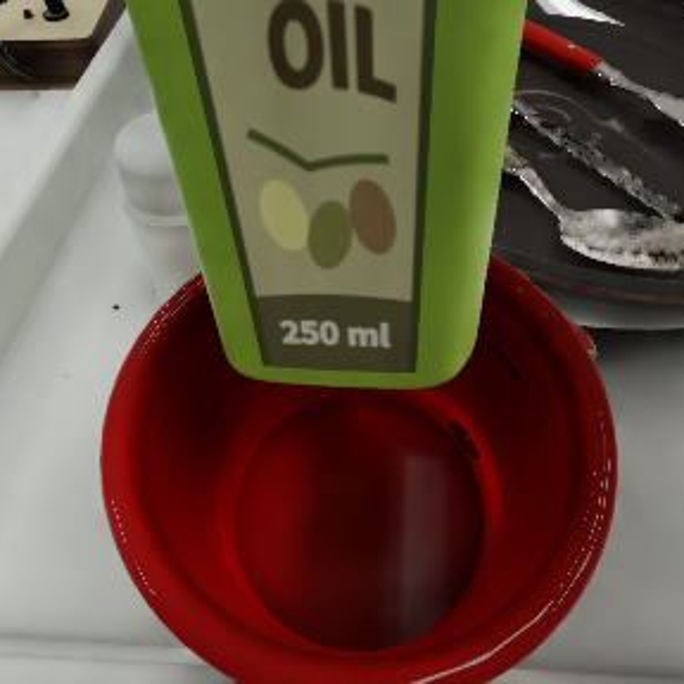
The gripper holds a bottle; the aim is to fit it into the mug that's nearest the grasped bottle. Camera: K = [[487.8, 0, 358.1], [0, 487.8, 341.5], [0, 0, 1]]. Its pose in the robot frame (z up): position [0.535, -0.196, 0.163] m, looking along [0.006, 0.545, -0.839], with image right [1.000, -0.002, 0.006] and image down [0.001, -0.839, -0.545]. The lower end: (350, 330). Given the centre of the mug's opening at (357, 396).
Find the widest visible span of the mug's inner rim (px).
468
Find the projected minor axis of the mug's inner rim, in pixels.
436
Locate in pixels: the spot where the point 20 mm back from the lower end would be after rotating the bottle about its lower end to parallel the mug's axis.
(348, 254)
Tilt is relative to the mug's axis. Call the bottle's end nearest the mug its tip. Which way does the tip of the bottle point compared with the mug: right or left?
Right
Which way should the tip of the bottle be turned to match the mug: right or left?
Left
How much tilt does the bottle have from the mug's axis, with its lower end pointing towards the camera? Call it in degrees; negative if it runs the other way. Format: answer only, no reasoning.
16
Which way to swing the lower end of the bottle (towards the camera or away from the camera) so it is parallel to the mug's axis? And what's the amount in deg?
16 degrees away
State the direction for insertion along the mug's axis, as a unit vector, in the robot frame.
[0.00, 0.00, -1.00]
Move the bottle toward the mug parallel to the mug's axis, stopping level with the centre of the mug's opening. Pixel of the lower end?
(350, 345)
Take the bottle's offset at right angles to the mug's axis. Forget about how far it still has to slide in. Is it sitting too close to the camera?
No
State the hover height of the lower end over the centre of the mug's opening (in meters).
0.005
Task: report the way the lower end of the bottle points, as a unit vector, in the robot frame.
[0.04, -0.27, -0.96]
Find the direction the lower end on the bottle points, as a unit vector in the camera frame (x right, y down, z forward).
[0.04, 0.75, 0.66]
